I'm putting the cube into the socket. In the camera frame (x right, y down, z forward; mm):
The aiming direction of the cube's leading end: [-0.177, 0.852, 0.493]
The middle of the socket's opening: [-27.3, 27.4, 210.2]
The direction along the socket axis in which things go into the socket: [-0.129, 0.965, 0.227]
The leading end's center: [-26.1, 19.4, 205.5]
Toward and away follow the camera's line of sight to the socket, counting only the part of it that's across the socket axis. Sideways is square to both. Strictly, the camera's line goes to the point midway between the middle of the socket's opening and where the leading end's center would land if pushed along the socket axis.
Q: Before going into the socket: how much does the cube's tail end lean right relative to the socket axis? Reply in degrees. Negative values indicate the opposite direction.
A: 2
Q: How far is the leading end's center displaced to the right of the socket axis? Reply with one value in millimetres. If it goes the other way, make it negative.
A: -0.2
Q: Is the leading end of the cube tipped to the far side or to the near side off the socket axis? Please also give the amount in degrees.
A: Far side, 17 degrees
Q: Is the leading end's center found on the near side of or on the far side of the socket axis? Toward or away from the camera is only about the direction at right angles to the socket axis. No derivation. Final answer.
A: Near side
